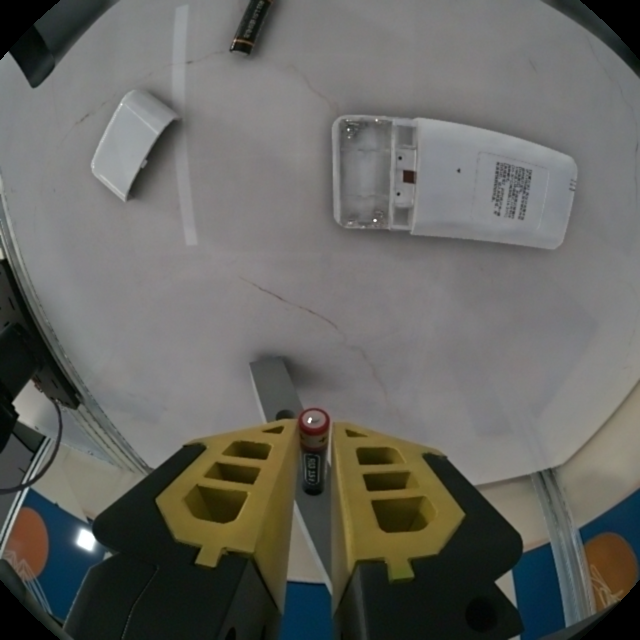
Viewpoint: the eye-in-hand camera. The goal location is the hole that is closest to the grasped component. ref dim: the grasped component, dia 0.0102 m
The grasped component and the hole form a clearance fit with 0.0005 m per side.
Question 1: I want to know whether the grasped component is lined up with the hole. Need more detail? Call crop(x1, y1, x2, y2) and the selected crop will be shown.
crop(280, 420, 380, 520)
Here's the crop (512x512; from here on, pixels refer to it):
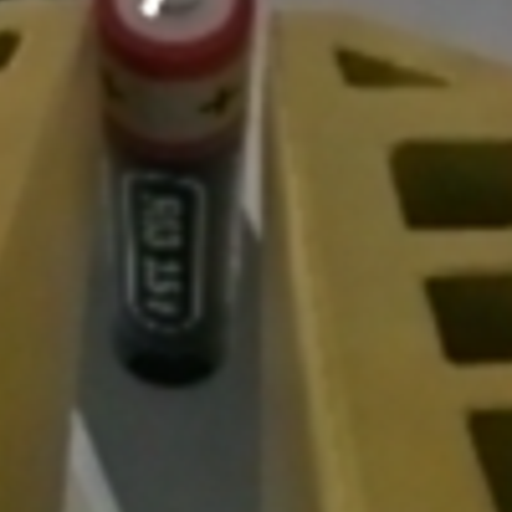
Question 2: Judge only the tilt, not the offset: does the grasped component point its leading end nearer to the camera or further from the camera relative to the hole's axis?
Nearer
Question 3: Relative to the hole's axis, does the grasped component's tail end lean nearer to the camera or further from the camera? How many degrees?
4° further
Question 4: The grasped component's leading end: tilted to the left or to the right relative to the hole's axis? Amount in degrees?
1° right
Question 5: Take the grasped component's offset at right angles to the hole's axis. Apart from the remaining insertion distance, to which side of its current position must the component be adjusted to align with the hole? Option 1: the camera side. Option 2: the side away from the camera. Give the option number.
2
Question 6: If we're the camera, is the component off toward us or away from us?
toward us
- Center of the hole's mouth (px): (172, 333)
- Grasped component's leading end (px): (174, 305)
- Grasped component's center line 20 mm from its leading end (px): (174, 188)
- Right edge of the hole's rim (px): (234, 336)
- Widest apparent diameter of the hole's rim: 125 px
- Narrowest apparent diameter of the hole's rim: 109 px
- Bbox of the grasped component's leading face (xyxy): [113, 254, 235, 358]
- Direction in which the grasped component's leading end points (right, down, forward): [-0.02, 0.85, 0.52]
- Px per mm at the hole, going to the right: 11.1
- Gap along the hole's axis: 10.8 mm
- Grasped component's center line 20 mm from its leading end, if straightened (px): (179, 204)
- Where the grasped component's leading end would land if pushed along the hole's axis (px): (172, 348)
